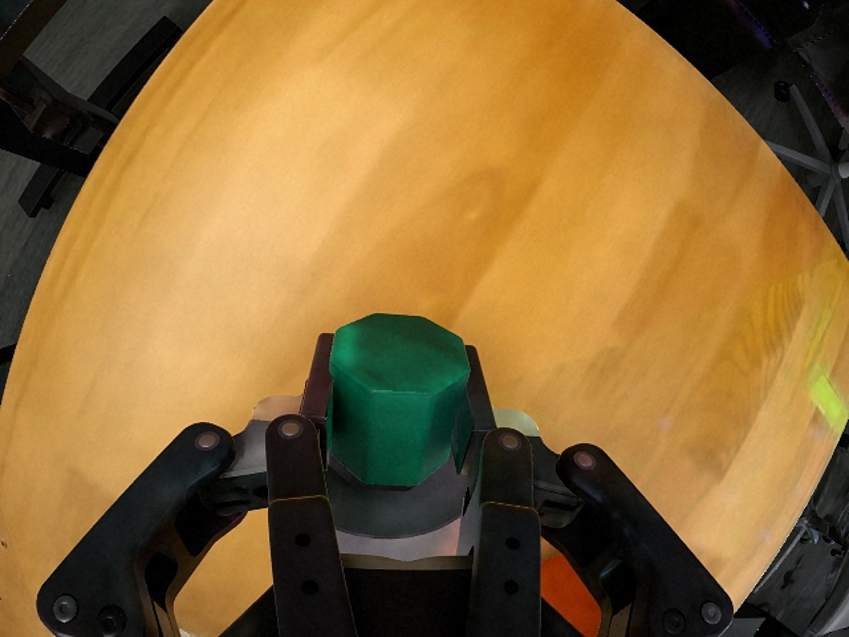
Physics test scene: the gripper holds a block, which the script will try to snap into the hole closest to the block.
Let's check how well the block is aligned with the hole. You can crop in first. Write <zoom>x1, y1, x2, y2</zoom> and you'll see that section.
<zoom>300, 300, 530, 530</zoom>
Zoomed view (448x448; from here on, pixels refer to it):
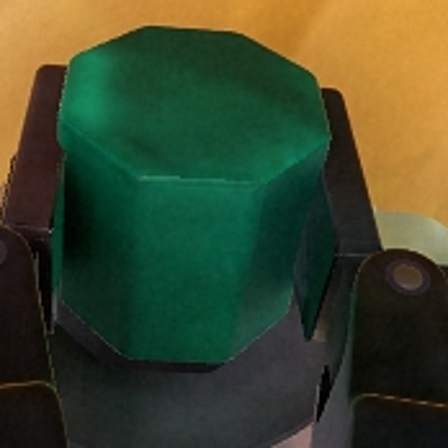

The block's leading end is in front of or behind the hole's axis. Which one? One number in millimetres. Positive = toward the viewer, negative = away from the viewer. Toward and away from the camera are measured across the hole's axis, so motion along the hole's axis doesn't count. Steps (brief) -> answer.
Leading end at (174, 275), hole at (160, 283)
Gap along the axis ≈ 4.1 mm
Pushed straight in, it lands at (172, 292)
Its miss has a component of 7.0 px toward the viewer
Scale that way ≈ 4.19 px/mm
Offset = 7.0 / 4.19 = 1.7 mm
Answer: +1.7

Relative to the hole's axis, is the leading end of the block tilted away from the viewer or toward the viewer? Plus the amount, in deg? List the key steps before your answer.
Leading end at (174, 275)
30 mm back along its center line: (190, 135)
If it were straight, that would be at (189, 133)
The difference has a component of 1.8 px toward the viewer
At about 4.06 px/mm, that's 1.8 / 4.06 = 0.4 mm
Its rear end leans asin(0.4 / 30) = 1° that way, so its leading end points away from the viewer
Answer: Away, 1 deg

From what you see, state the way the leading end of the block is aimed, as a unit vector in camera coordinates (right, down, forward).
[-0.13, 0.85, 0.50]
